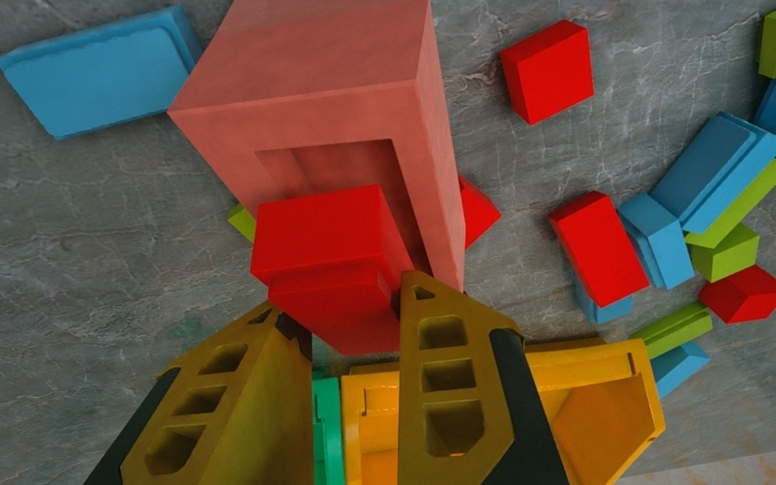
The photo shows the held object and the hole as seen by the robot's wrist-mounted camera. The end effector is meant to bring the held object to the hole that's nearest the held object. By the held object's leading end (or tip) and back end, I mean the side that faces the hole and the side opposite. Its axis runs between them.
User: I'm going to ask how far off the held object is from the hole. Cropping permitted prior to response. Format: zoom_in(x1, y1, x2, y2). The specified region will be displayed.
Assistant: zoom_in(220, 80, 560, 420)
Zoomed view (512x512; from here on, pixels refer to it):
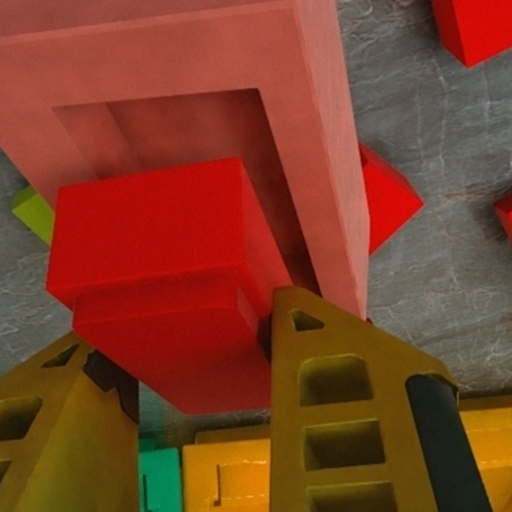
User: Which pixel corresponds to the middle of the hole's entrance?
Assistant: (210, 221)
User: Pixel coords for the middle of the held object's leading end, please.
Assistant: (203, 258)
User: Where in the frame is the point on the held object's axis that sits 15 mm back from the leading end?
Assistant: (203, 327)
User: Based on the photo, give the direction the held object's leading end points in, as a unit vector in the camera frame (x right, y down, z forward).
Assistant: [-0.04, -0.87, 0.49]
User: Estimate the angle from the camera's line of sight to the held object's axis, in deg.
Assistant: 62°
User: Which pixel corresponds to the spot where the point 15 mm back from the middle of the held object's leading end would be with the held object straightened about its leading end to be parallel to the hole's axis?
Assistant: (189, 324)
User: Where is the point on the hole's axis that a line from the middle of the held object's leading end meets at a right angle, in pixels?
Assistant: (205, 249)
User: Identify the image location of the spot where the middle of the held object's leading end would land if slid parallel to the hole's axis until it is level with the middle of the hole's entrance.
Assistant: (208, 231)
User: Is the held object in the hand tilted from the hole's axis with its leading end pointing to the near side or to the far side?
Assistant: near side
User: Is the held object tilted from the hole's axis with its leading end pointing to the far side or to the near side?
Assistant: near side
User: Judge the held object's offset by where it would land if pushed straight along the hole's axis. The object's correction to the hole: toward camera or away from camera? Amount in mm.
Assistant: Toward camera, 4 mm.
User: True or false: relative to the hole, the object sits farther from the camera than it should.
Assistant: True
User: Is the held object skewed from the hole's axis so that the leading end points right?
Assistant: no
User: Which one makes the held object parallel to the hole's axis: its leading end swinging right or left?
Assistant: right
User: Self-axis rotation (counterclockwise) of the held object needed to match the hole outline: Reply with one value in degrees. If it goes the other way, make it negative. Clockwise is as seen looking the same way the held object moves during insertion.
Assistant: 1
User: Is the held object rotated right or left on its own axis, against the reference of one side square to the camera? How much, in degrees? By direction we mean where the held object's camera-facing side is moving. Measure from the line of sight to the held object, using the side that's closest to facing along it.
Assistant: left, 17°
